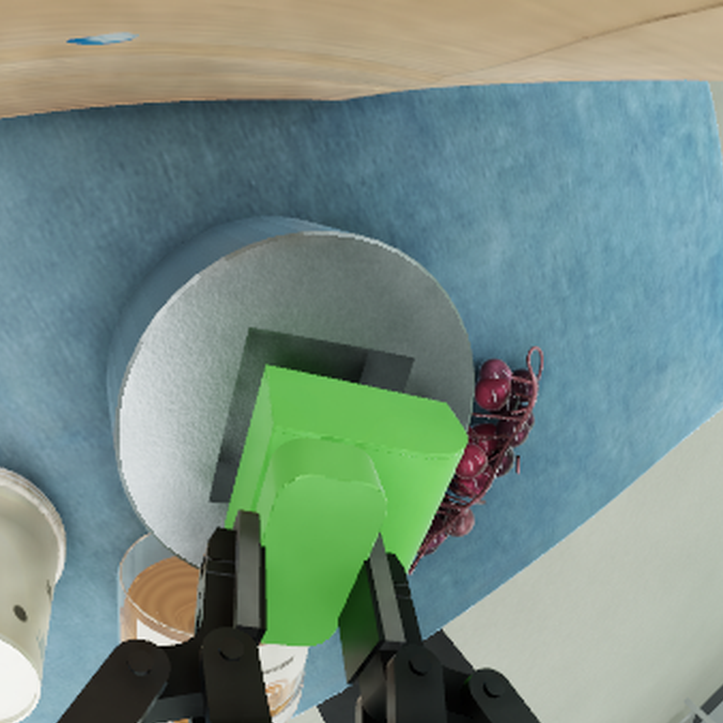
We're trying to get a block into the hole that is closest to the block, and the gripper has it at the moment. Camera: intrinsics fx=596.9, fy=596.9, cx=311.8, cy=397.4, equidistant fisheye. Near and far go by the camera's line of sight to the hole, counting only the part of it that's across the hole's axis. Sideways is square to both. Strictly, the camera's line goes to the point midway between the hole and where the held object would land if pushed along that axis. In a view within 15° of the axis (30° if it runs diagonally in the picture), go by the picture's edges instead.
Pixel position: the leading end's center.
(333, 465)

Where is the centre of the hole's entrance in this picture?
(313, 429)

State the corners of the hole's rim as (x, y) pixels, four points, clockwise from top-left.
(249, 327), (414, 357), (364, 510), (208, 502)

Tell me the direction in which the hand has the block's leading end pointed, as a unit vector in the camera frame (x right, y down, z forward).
[-0.12, -0.44, 0.89]

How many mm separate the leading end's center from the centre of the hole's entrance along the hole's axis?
12.5 mm

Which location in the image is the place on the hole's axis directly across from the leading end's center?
(327, 444)

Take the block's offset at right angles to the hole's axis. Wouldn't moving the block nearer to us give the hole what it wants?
Yes

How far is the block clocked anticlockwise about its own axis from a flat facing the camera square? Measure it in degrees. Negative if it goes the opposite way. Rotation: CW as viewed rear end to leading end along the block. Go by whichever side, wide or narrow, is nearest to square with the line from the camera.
-30

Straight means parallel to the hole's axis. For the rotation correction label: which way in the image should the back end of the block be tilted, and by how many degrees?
Right, 14°

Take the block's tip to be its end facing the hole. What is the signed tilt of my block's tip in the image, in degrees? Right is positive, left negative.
14°
